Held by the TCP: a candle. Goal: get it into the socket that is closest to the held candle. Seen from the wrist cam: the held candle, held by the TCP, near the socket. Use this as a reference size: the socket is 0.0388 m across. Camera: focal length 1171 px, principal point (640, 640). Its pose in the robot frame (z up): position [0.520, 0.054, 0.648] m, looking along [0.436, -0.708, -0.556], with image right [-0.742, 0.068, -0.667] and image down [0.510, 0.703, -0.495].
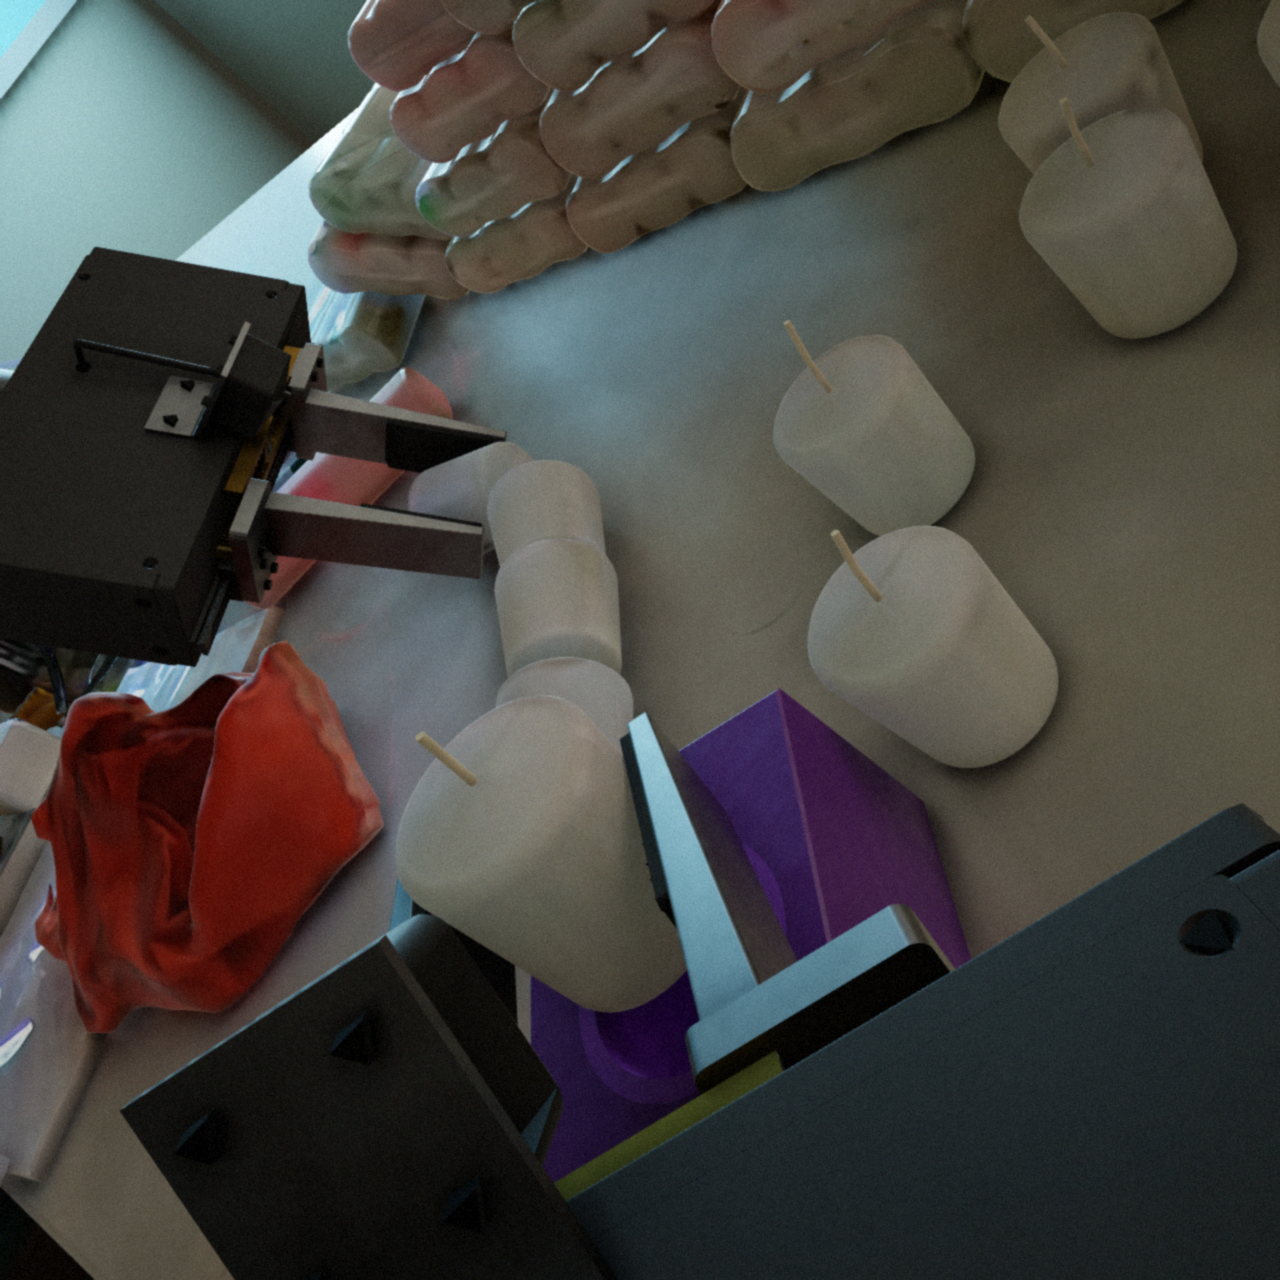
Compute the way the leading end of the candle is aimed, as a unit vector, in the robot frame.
[0.12, 0.09, -0.99]

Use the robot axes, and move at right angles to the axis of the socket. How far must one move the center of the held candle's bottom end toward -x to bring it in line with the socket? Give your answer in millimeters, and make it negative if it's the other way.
2

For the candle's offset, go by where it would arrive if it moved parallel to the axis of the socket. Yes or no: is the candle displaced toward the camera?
No

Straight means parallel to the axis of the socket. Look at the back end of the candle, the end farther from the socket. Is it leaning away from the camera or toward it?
Toward it

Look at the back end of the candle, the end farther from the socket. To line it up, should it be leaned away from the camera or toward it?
Away

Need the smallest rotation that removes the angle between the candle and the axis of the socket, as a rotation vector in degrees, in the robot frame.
[-5, 7, 0]

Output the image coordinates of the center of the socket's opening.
(676, 962)

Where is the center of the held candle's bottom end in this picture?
(640, 923)

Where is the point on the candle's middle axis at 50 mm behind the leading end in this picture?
(449, 762)

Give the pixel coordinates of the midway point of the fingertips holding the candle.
(564, 847)

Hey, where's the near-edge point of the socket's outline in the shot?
(751, 1003)

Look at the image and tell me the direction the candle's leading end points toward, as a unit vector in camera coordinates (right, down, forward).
[0.58, 0.61, 0.54]

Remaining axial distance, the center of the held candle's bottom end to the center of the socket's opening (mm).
6 mm

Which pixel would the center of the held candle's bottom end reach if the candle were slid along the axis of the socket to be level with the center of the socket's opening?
(664, 936)
